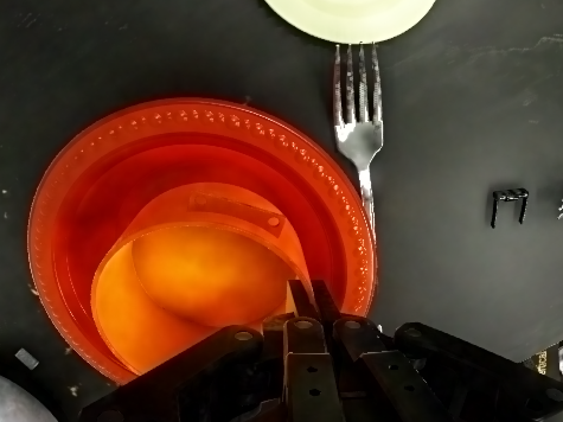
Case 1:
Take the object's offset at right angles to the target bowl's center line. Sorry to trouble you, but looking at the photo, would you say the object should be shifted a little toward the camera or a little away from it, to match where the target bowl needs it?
away
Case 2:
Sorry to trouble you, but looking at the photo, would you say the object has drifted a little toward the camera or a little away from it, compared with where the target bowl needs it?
toward
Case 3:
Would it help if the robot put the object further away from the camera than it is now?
Yes
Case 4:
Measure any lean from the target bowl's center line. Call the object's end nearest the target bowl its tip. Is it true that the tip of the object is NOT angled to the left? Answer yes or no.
no
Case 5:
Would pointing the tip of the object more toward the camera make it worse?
Yes
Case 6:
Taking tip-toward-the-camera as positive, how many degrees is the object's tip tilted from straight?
4 degrees
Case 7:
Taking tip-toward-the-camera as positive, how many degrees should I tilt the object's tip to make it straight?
-4 degrees
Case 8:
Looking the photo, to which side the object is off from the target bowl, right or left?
Right
